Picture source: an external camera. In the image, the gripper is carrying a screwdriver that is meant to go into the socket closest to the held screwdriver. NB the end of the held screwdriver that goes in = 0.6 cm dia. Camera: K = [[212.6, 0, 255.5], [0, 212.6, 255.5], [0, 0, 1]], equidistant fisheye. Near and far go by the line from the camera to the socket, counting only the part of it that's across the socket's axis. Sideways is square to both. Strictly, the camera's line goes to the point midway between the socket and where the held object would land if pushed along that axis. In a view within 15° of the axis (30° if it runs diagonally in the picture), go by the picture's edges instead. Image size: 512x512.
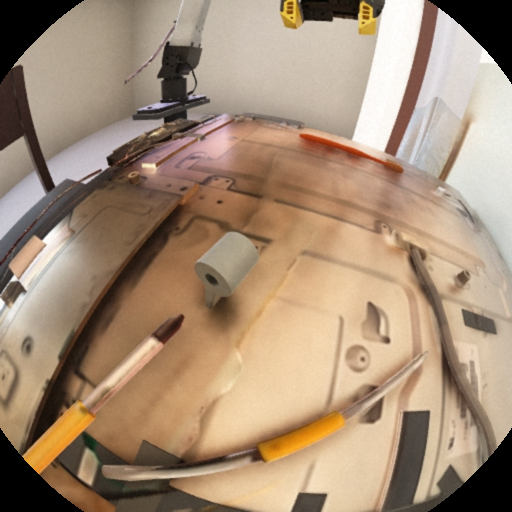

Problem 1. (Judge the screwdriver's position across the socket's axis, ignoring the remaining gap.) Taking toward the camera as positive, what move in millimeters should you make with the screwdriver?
2 mm

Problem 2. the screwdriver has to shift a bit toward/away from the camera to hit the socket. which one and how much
toward, 2 mm

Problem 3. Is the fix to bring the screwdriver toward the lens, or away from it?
Toward the lens, 2 mm.

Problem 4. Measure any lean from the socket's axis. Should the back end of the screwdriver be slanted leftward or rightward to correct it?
It should be slanted rightward.

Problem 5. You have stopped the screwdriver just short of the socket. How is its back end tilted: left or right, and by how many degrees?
Left, 4.3°

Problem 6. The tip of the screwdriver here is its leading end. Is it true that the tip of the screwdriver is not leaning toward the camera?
Yes

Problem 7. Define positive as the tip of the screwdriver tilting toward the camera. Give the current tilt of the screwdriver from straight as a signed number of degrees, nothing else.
-9.3
